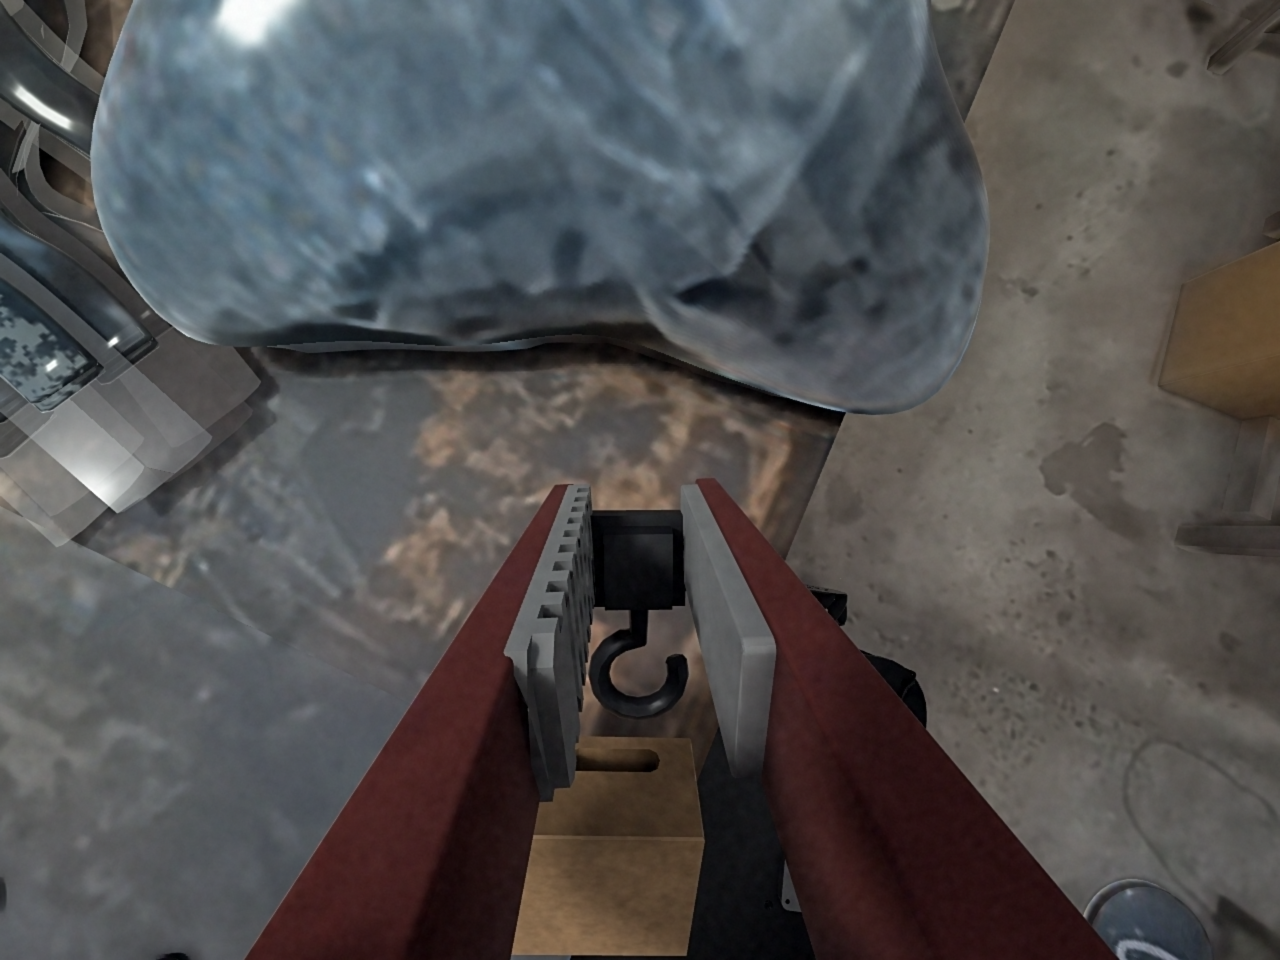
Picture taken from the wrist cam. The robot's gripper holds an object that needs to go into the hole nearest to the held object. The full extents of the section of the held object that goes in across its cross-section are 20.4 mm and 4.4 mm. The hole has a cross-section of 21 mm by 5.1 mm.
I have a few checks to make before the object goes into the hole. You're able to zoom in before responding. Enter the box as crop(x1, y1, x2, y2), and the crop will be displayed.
crop(480, 460, 910, 890)
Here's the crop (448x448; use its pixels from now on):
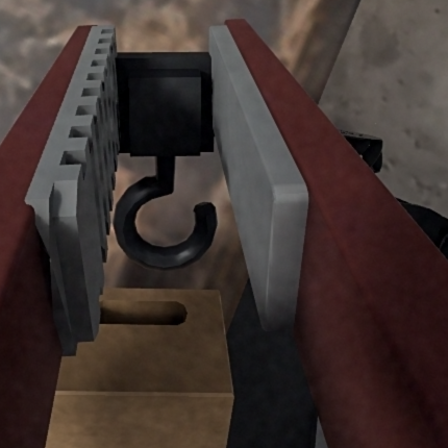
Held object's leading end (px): (165, 268)
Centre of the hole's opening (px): (139, 312)
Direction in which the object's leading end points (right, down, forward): [0.00, 0.99, 0.17]
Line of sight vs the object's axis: 48°
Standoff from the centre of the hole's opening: 17.3 mm
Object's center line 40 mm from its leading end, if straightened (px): (174, 90)
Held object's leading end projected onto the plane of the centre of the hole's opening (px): (162, 327)
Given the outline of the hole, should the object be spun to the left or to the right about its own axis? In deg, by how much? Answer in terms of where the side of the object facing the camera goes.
0°
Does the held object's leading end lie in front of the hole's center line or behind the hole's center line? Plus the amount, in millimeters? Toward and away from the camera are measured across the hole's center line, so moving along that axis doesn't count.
In front, 2.9 mm
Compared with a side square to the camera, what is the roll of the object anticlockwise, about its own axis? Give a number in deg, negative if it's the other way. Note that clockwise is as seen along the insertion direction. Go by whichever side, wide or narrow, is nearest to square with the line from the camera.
1
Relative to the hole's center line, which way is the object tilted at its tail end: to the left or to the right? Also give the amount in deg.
Left, 2°
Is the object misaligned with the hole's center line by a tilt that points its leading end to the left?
No
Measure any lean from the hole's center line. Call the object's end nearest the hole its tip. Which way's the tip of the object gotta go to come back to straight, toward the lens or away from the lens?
Away
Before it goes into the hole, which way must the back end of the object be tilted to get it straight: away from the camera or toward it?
The back end must be tilted 10° toward the camera.
